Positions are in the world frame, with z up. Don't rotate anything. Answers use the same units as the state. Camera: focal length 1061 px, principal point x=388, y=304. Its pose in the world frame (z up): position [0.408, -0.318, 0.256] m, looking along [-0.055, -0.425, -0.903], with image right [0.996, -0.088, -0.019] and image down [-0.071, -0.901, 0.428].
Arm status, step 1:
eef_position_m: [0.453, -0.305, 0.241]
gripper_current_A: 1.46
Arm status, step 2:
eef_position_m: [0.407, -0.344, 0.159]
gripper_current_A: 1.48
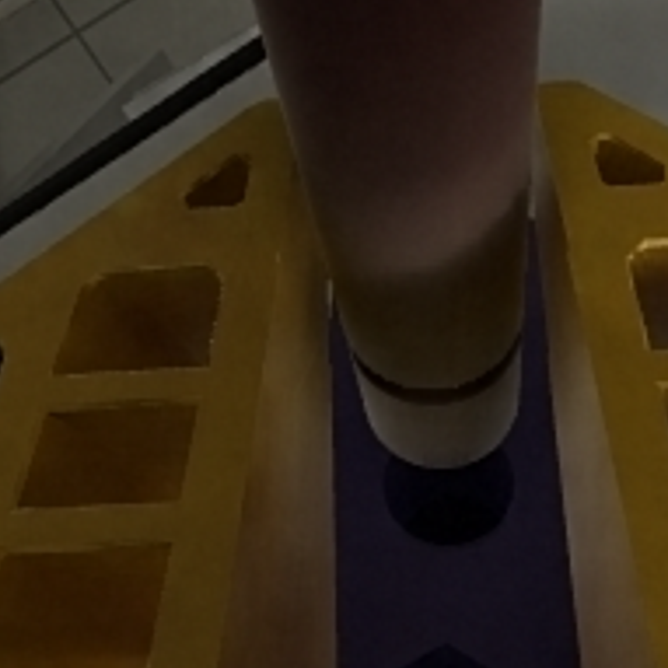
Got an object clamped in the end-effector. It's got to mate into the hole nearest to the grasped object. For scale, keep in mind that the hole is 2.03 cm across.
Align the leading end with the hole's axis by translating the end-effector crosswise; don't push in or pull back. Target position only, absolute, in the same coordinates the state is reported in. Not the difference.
[0.407, -0.343, 0.157]
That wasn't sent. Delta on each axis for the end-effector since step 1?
[-0.046, -0.039, -0.082]
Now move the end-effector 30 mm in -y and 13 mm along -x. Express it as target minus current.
[-0.013, -0.030, 0.000]
